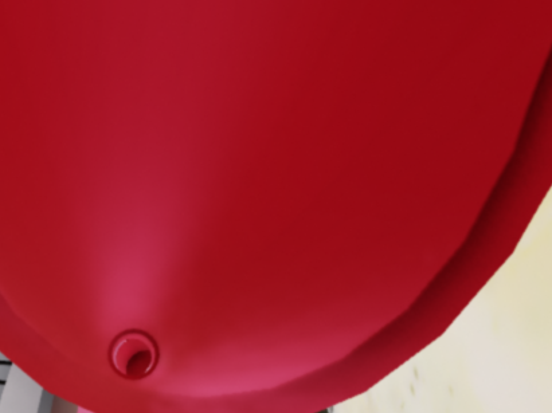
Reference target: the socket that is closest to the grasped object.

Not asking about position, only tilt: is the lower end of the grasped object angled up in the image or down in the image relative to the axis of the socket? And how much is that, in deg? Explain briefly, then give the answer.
Lower end at (132, 357)
50 mm back along its center line: (134, 350)
If it were straight, that would be at (102, 318)
The difference has a component of 31.7 px down in the image
At about 2.57 px/mm, that's 31.7 / 2.57 = 12.3 mm
Its upper end leans asin(12.3 / 50) = 14° that way, so its lower end points up in the image
=> 14 degrees up
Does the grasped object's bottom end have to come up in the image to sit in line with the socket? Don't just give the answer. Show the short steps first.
Lower end at (132, 357), socket at (136, 357)
Gap along the axis ≈ 13.2 mm
Pushed straight in, it lands at (138, 364)
Its miss has a component of 7.5 px down in the image
Scale that way ≈ 1.9 px/mm
Offset = 7.5 / 1.9 = 3.9 mm
=> Yes
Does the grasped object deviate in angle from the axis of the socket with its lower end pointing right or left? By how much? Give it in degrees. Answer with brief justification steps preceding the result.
Lower end at (132, 357)
50 mm back along its center line: (134, 350)
If it were straight, that would be at (102, 318)
The difference has a component of 30.8 px right
At about 2.66 px/mm, that's 30.8 / 2.66 = 11.6 mm
Its upper end leans asin(11.6 / 50) = 13° that way, so its lower end points left
=> 13 degrees left
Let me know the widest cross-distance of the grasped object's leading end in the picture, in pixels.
38
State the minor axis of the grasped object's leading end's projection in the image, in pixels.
37
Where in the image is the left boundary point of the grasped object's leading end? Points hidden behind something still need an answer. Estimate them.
(113, 358)
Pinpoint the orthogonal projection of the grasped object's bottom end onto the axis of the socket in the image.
(130, 349)
